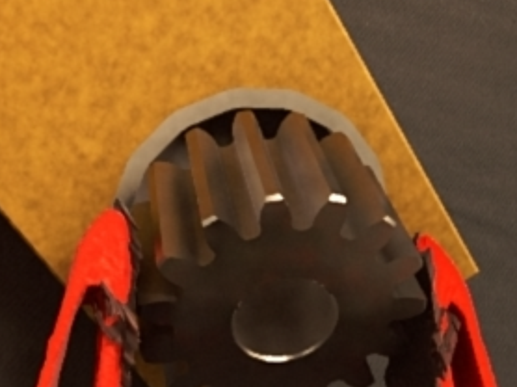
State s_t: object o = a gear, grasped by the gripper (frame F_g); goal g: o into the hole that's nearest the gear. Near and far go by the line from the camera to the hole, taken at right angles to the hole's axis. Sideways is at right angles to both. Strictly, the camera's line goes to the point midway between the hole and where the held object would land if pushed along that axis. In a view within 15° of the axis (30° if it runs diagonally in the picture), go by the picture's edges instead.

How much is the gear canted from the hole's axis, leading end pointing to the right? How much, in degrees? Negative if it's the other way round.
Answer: 7
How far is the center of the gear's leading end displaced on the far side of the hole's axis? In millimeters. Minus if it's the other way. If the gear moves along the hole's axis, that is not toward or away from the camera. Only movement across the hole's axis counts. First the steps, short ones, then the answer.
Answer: Leading end at (256, 221), hole at (253, 227)
Gap along the axis ≈ 6.6 mm
Pushed straight in, it lands at (249, 208)
Its miss has a component of 19.2 px nearer to the camera
Scale that way ≈ 5.12 px/mm
Offset = 19.2 / 5.12 = 3.8 mm
So: -3.8
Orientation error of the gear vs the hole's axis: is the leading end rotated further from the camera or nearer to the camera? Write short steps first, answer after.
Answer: If it were straight, the gear would be seen about 24° from end-on
It's seen about 35° from end-on
Its tail end leans 35 - 24 = 11° further from the camera, so its leading end points nearer to the camera
So: nearer
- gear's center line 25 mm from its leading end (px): (284, 317)
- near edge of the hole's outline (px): (197, 121)
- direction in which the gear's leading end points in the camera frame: [-0.16, -0.55, 0.82]
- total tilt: 13 degrees
